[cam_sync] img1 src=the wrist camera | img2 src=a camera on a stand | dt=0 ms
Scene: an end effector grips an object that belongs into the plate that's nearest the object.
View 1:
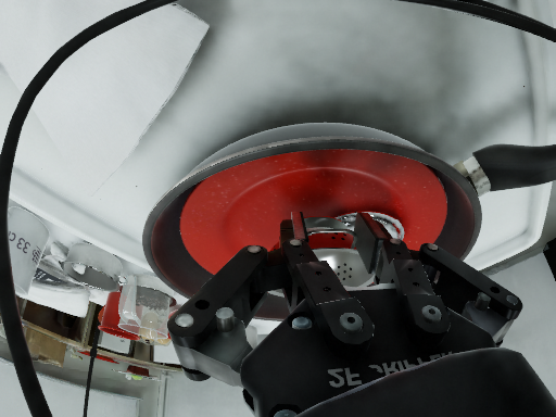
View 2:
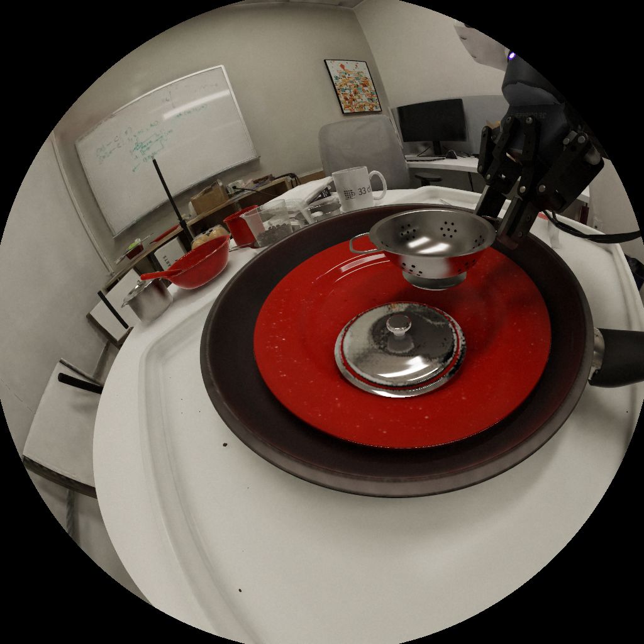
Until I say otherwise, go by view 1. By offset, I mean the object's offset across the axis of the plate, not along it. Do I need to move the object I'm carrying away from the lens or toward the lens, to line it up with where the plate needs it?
I need to move it away from the lens.
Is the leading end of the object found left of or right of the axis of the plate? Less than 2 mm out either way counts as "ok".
ok
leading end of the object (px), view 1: (314, 234)
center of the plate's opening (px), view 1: (316, 247)
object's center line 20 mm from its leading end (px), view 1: (316, 255)
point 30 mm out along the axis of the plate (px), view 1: (319, 275)
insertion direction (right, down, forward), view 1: [0.00, -0.78, 0.62]
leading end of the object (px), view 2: (434, 270)
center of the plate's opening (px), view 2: (400, 287)
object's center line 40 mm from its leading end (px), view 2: (431, 226)
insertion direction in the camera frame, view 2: [0.27, 0.72, 0.64]
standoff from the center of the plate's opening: 7 mm
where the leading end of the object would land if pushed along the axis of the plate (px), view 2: (434, 277)
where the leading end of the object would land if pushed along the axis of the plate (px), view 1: (314, 228)
